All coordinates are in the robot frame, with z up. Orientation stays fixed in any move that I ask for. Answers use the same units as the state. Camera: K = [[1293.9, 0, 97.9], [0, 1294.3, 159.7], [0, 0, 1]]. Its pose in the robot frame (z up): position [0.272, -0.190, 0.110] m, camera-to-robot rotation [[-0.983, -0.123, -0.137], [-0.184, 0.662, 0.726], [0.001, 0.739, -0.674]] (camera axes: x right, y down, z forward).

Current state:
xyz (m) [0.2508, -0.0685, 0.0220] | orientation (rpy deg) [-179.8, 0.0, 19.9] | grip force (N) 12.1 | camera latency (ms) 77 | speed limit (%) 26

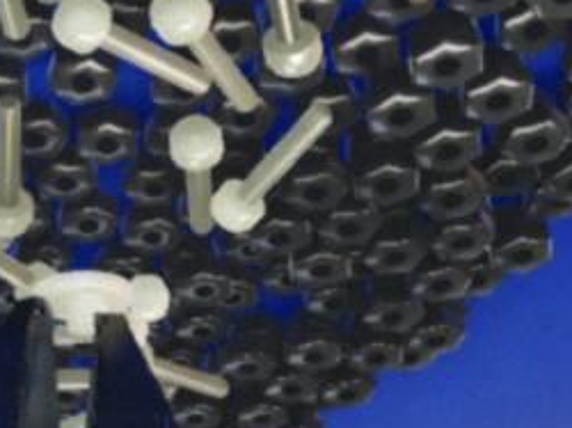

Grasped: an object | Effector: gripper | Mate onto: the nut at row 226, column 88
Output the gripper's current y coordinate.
-0.0685 m
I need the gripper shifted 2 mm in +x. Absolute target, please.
[0.2528, -0.0685, 0.0220]
